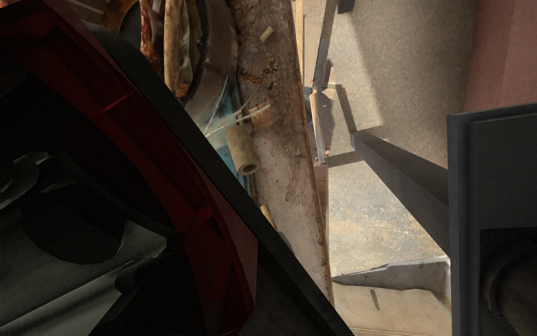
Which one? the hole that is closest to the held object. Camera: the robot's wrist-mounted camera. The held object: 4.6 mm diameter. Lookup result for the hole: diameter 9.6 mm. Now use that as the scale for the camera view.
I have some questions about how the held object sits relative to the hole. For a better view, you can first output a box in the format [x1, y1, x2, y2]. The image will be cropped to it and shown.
[200, 140, 310, 250]
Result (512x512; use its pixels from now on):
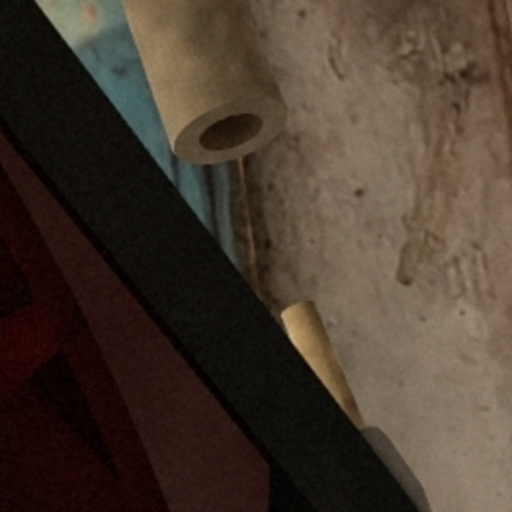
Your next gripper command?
It's lined up and straight, so push it straight in.
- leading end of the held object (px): (297, 308)
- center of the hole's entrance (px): (231, 132)
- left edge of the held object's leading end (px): (281, 315)
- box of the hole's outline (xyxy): [199, 113, 263, 150]
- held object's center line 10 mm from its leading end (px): (327, 379)
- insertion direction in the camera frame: [-0.35, -0.83, 0.43]
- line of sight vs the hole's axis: 62.7°
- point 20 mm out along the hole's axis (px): (278, 258)
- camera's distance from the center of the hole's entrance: 15.4 cm
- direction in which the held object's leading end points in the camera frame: [-0.37, -0.82, 0.43]
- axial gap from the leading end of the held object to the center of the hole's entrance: 27 mm
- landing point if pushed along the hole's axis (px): (231, 132)
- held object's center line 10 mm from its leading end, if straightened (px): (324, 380)
